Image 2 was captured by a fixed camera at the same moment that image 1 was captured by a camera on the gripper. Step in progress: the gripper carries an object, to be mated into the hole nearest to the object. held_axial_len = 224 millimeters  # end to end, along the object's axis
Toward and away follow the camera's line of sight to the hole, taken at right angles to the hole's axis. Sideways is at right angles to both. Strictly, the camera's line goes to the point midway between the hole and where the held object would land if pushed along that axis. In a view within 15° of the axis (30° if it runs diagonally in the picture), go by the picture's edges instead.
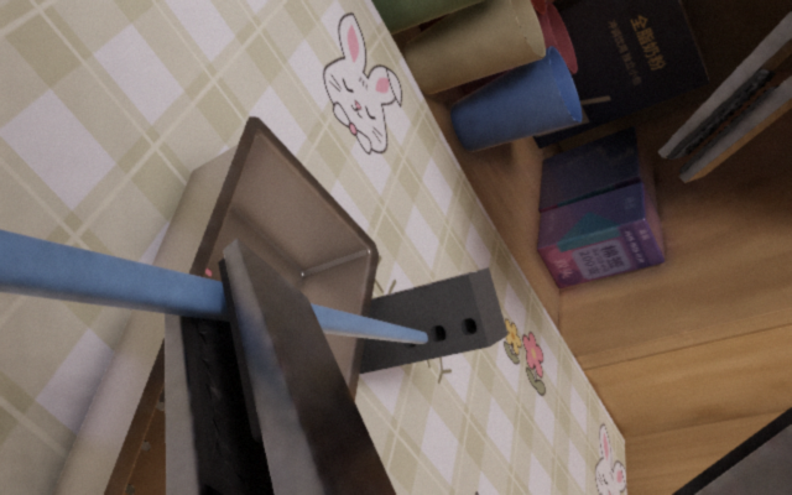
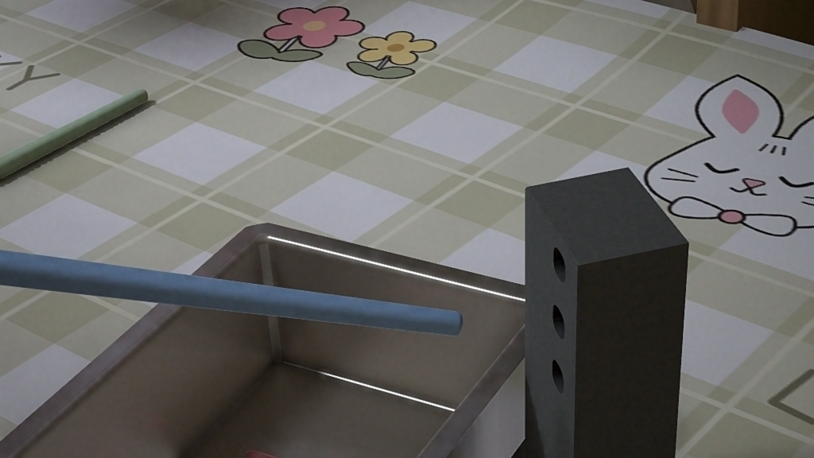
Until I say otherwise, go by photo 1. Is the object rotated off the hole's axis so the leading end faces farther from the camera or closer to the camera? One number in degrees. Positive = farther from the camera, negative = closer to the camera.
+16
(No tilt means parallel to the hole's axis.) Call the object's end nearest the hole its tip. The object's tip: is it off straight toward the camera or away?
Away, by 16°.
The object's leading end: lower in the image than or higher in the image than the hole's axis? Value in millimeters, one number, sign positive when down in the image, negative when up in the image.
-1.2
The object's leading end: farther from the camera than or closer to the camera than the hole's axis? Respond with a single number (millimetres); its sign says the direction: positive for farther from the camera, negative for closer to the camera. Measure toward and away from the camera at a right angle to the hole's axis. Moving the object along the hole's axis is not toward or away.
-3.7
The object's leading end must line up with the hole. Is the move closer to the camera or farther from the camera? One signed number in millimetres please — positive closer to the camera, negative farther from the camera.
-3.7
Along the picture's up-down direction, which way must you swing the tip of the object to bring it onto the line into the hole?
Upward
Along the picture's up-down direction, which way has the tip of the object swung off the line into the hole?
Downward
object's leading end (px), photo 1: (422, 338)
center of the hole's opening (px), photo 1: (438, 333)
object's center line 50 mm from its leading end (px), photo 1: (386, 331)
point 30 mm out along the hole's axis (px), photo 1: (407, 348)
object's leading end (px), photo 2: (461, 324)
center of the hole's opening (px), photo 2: (558, 322)
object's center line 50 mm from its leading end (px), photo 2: (229, 295)
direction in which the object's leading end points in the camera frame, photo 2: [0.98, 0.13, 0.18]
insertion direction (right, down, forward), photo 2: [0.96, -0.19, 0.22]
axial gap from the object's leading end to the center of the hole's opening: 21.5 mm
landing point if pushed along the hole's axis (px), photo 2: (555, 304)
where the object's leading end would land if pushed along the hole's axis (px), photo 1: (443, 327)
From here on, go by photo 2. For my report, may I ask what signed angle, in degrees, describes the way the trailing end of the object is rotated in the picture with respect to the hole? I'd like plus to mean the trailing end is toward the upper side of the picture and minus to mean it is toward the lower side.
+19°
